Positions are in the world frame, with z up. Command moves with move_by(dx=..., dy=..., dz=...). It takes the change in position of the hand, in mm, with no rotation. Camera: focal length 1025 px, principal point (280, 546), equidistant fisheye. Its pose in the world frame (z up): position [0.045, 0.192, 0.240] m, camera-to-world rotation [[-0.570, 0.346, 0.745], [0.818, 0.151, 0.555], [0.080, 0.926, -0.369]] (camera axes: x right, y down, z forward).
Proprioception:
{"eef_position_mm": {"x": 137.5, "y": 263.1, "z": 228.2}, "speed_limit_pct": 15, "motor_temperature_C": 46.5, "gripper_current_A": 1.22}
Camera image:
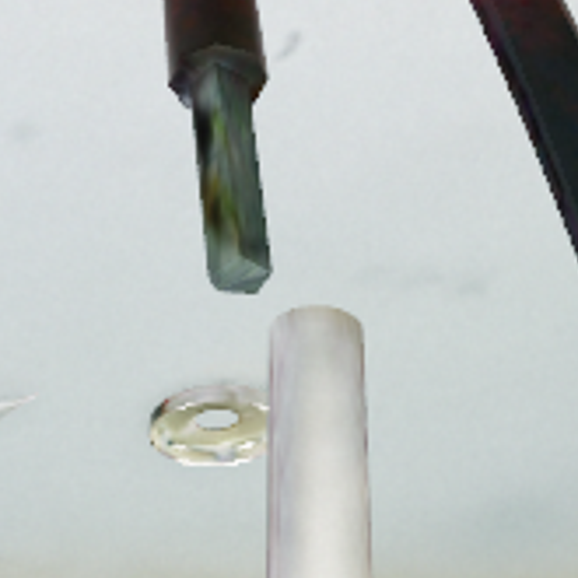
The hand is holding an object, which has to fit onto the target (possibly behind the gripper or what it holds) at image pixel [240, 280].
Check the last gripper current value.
1.22 A

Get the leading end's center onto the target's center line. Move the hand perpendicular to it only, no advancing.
move_by(dx=7.0, dy=-6.4, dz=0.0)
